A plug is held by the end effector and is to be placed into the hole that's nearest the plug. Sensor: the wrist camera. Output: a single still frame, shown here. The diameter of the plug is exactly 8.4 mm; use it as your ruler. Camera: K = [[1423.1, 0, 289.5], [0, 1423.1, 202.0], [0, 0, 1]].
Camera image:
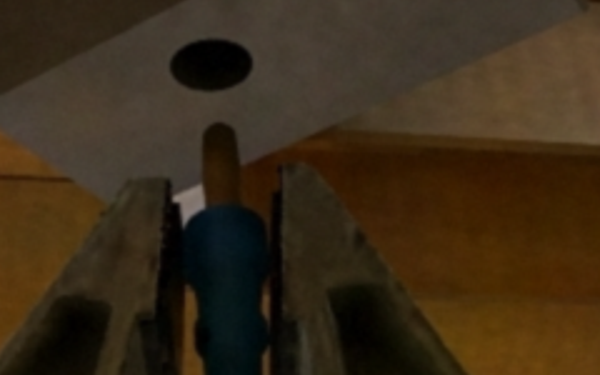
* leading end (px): (218, 128)
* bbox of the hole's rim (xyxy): [170, 38, 252, 91]
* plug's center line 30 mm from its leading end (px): (232, 350)
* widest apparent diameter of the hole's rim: 82 px
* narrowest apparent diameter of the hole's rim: 52 px
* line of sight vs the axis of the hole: 51 degrees
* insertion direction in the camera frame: [-0.08, -0.83, 0.55]
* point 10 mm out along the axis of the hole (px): (216, 139)
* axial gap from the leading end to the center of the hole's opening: 7.2 mm
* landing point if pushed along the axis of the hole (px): (215, 76)
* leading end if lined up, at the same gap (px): (215, 118)

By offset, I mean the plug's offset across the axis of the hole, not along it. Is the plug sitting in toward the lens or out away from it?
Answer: out

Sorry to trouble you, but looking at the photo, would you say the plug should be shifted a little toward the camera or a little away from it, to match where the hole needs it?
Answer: toward

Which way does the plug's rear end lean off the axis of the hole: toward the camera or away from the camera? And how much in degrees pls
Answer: toward, 10 degrees

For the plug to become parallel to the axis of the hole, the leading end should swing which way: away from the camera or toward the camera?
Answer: toward
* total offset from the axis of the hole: 1.8 mm
